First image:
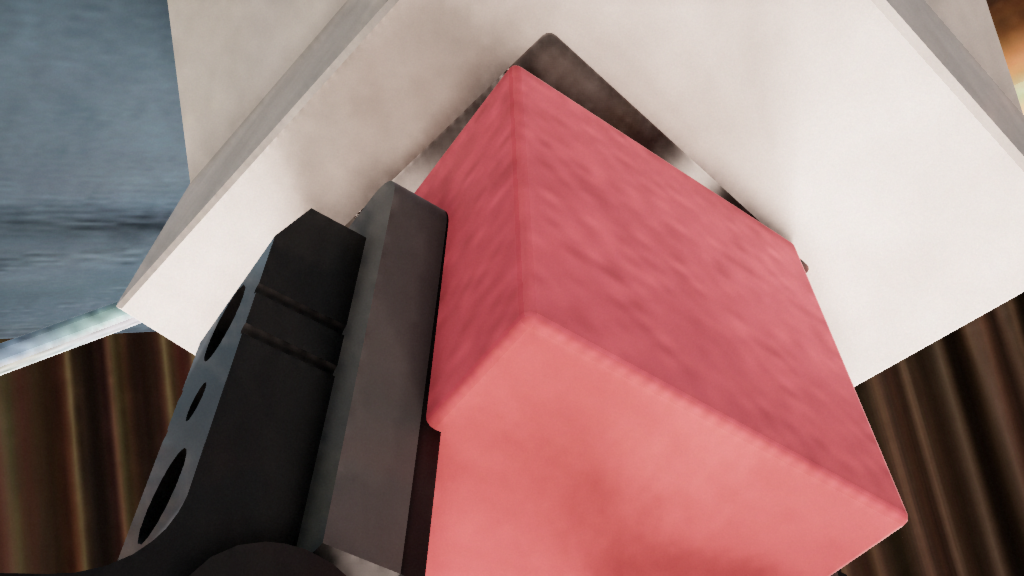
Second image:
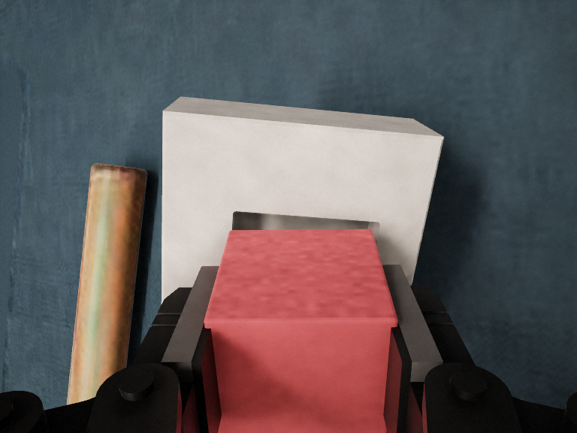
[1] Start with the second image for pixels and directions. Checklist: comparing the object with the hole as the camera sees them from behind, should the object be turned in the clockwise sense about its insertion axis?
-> Yes
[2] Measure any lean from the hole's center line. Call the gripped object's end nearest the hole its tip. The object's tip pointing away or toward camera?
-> toward
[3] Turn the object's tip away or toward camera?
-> away
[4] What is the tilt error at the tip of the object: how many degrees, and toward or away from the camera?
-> 5° toward the camera
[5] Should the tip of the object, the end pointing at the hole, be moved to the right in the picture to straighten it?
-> No
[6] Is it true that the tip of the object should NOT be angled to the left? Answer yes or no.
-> no
